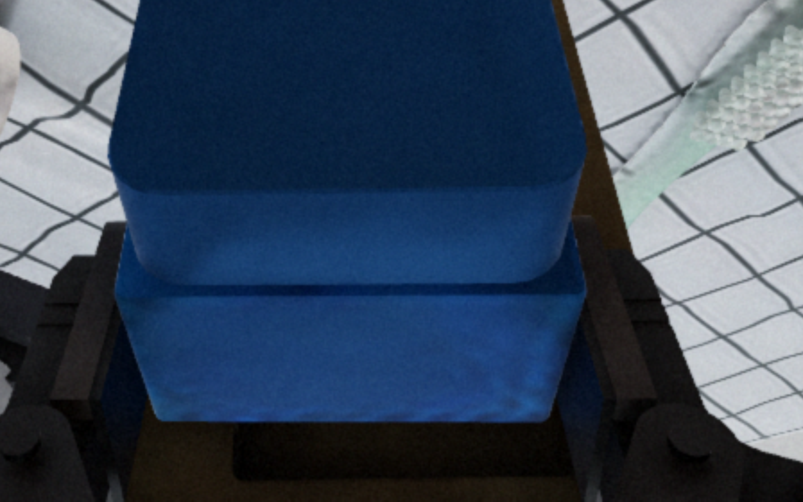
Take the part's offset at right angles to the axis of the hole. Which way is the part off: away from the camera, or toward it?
toward
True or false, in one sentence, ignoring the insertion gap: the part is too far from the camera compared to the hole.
False, it is not too far from the camera.
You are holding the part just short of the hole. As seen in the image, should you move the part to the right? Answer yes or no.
Yes
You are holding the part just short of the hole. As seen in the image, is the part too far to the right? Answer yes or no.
No
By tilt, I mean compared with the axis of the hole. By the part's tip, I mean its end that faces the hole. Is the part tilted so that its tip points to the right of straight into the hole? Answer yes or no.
yes
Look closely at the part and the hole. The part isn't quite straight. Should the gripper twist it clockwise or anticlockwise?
anticlockwise
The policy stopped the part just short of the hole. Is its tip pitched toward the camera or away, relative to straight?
Its tip is pitched toward the camera.
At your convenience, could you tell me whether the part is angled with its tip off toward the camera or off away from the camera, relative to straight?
Toward
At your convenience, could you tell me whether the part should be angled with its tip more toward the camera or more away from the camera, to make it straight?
Away
